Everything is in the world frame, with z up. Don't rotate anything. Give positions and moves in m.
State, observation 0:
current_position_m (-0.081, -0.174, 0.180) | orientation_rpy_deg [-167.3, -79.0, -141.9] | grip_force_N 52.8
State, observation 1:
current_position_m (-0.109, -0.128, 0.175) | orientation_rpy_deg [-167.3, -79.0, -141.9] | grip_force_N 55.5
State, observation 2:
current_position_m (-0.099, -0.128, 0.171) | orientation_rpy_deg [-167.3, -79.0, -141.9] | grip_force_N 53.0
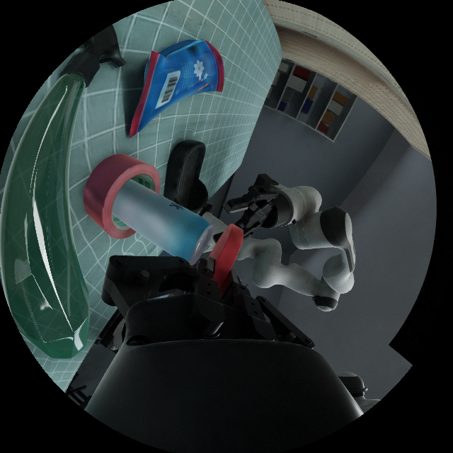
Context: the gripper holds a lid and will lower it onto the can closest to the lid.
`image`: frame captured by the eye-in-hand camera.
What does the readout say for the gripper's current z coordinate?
0.171 m
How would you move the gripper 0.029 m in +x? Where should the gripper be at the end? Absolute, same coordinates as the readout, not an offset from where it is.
(-0.070, -0.128, 0.171)
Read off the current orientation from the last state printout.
[-167.3, -79.0, -141.9]
